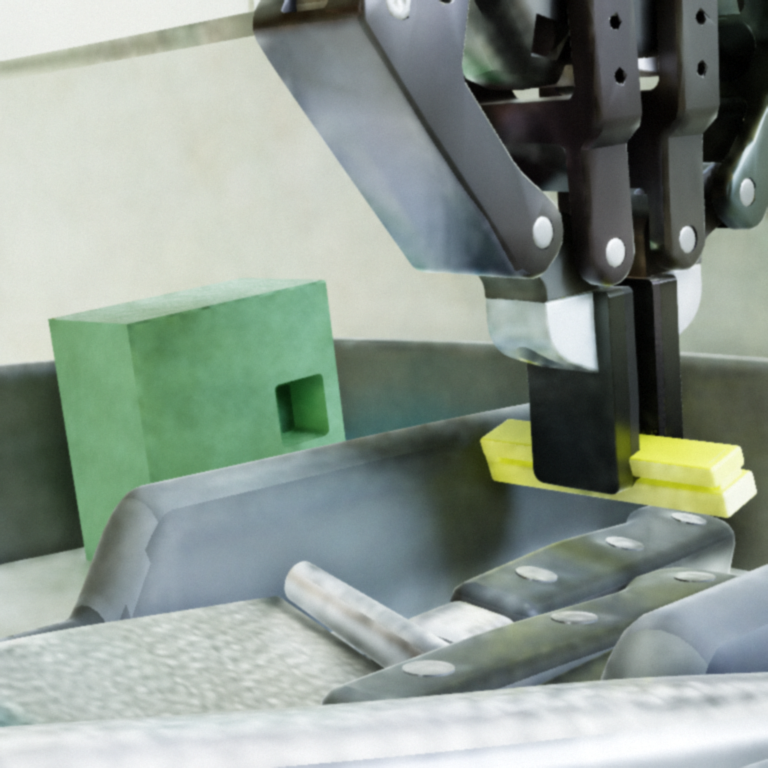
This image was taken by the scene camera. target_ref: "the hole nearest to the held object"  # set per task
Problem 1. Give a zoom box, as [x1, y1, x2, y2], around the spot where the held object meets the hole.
[260, 210, 650, 600]
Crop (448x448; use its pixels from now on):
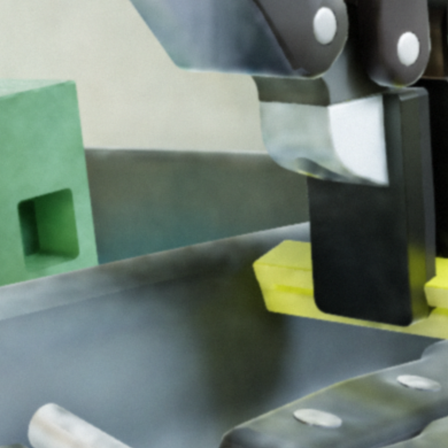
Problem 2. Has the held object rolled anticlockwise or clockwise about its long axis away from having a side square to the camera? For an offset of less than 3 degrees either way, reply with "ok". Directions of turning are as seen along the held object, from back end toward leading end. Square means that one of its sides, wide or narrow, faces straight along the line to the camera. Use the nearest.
anticlockwise
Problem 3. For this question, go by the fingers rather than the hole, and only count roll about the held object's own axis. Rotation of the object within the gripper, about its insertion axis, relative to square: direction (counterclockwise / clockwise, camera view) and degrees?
counterclockwise, 15°
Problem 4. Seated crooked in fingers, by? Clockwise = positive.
-15°
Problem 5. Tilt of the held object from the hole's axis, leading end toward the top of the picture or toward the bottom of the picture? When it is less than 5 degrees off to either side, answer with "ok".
ok
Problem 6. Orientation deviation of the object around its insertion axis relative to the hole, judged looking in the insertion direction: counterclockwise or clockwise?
counterclockwise
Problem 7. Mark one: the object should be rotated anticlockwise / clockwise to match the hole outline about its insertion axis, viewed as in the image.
clockwise
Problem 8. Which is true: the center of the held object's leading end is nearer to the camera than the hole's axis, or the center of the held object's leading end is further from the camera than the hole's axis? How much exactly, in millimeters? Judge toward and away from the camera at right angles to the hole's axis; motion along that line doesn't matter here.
0 mm
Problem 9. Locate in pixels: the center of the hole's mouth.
[49, 230]
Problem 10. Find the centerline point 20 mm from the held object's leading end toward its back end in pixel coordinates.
[361, 287]
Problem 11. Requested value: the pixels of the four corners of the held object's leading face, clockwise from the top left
[250, 262], [284, 238], [299, 287], [265, 312]
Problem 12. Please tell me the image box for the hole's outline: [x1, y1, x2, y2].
[16, 186, 80, 274]
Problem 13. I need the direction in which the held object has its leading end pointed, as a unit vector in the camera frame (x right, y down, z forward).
[-0.67, -0.07, 0.74]
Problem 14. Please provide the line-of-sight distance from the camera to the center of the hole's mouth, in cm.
35.8 cm
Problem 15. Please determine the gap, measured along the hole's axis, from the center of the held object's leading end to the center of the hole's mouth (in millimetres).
63
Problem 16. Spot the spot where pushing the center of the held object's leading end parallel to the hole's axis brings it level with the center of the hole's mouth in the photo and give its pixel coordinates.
[48, 245]
